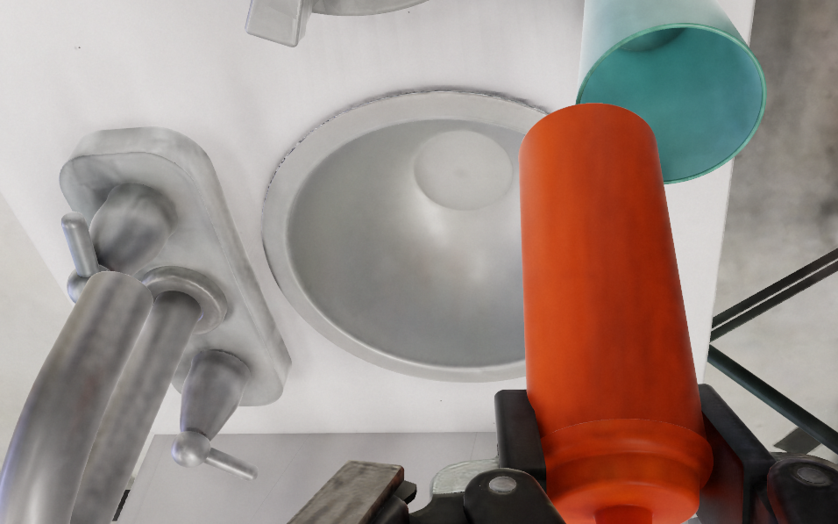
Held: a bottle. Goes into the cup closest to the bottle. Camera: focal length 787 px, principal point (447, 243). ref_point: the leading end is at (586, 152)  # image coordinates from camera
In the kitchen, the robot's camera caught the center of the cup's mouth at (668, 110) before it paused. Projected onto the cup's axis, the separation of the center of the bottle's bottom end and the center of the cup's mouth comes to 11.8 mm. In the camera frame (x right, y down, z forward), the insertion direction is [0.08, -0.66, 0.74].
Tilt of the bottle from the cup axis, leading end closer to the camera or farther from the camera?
closer
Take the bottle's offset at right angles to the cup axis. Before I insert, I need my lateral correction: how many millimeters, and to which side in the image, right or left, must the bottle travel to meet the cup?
22 mm, right
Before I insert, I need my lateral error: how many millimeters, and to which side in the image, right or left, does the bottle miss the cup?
22 mm, left
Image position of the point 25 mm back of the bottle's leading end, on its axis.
(594, 227)
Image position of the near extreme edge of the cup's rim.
(659, 30)
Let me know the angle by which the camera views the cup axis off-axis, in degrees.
33
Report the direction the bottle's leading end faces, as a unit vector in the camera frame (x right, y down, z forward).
[0.04, -0.78, 0.62]
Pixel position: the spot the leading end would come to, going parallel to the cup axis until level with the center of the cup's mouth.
(584, 126)
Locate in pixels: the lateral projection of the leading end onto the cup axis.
(674, 136)
